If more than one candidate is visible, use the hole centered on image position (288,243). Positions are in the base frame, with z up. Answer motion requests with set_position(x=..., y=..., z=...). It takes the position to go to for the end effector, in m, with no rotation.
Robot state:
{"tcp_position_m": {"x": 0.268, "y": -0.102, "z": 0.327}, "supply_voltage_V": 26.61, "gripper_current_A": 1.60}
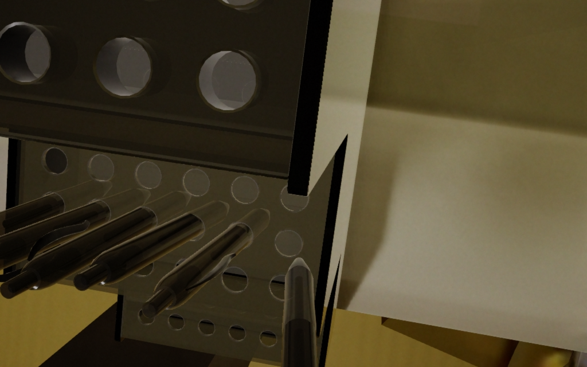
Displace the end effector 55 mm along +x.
set_position(x=0.323, y=-0.102, z=0.327)
